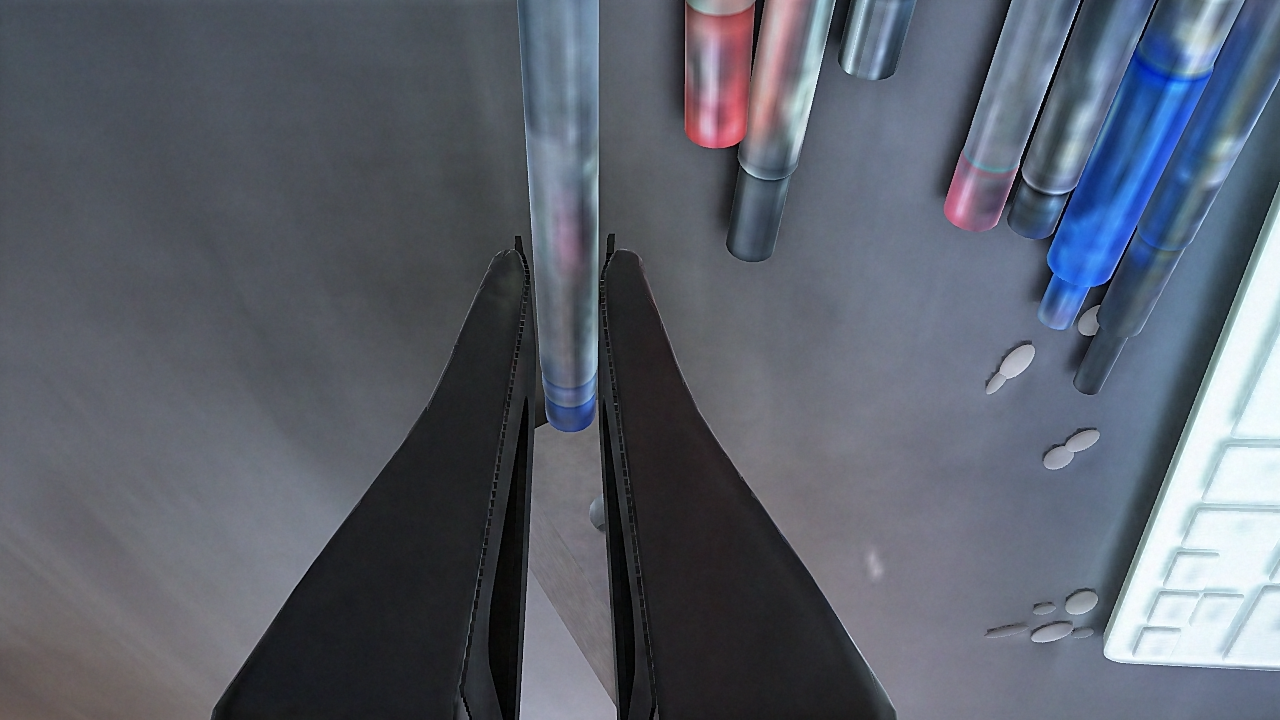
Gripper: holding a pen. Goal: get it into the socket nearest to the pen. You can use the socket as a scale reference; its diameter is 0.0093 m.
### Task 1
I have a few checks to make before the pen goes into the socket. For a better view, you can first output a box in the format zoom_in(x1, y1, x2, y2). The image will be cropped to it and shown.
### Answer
zoom_in(320, 190, 790, 660)
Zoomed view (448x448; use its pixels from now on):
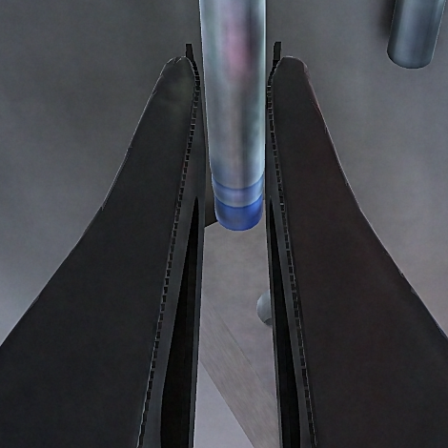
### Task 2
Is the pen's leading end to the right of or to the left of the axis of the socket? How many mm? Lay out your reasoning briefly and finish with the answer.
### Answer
Leading end at [239, 213], socket at [280, 307]
Gap along the axis ≈ 35.2 mm
Pushed straight in, it lands at [242, 328]
Its miss has a component of 38.6 px left
Scale that way ≈ 5.33 px/mm
Offset = 38.6 / 5.33 = 7.2 mm
Answer: 7.2 mm left
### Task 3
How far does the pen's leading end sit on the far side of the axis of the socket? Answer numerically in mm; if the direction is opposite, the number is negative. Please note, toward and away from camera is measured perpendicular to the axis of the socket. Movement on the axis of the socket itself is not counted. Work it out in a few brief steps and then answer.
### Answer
Leading end at [239, 213], socket at [280, 307]
Gap along the axis ≈ 35.2 mm
Pushed straight in, it lands at [242, 328]
Its miss has a component of 20.6 px to the near side
Scale that way ≈ 4.58 px/mm
Offset = 20.6 / 4.58 = 4.5 mm
Answer: -4.5
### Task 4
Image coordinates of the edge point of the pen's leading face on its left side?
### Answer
[215, 214]
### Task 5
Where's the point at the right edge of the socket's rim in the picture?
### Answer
[305, 307]
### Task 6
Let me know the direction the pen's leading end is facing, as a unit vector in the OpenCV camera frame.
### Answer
[-0.03, 0.64, 0.77]
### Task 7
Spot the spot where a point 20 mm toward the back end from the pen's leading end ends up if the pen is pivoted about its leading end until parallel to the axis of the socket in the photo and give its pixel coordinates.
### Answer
[236, 130]
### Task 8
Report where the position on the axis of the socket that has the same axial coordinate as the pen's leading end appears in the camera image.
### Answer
[283, 191]
